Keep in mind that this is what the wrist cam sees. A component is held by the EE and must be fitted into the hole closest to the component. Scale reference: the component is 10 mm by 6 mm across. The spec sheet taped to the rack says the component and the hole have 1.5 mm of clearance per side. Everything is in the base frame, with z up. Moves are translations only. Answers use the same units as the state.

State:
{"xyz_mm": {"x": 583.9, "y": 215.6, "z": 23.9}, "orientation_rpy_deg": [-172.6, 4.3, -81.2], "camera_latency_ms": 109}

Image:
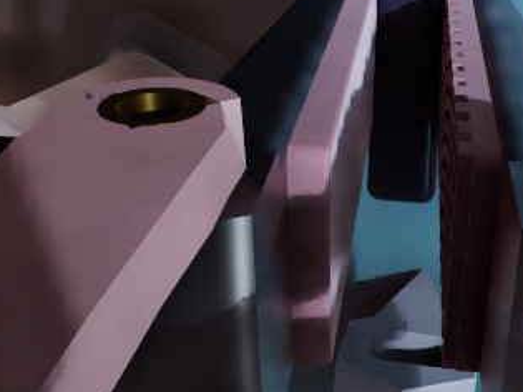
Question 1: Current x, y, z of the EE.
{"x": 583.9, "y": 215.6, "z": 23.9}
